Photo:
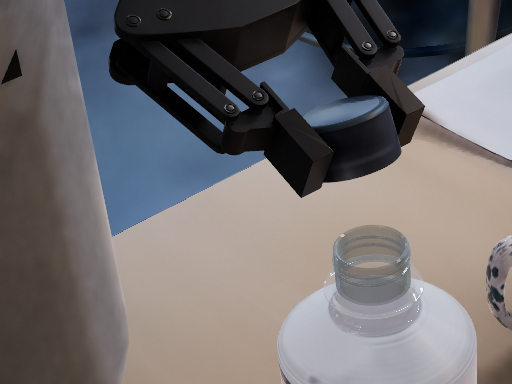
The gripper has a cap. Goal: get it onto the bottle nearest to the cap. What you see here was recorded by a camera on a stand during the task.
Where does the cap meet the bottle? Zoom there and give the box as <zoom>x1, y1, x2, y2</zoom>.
<zoom>200, 50, 450, 300</zoom>
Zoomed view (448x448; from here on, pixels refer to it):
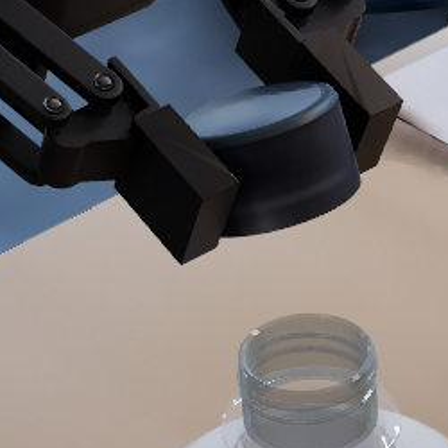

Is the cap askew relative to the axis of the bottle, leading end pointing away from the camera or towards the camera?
towards

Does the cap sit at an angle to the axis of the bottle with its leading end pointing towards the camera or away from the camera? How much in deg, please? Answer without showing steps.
15° towards

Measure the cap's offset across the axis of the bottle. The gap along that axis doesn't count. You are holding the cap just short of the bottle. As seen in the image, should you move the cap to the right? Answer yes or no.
Yes

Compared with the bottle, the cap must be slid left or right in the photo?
Right

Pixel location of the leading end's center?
x=275, y=204

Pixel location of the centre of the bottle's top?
x=305, y=351

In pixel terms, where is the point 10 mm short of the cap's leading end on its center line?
x=261, y=150

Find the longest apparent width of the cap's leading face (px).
177

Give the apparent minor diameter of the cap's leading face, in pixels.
52

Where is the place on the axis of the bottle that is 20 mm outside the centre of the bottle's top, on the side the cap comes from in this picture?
x=299, y=259

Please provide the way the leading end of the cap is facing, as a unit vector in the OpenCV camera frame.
[0.27, 0.92, 0.29]

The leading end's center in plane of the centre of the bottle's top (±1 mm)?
no

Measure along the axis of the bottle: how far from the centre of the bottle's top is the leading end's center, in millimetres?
30.7 mm

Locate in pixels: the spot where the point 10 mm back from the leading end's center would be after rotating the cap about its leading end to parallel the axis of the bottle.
x=271, y=155

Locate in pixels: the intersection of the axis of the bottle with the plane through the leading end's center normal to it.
x=295, y=208

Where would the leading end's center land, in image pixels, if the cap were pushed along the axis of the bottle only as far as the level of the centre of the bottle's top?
x=286, y=346
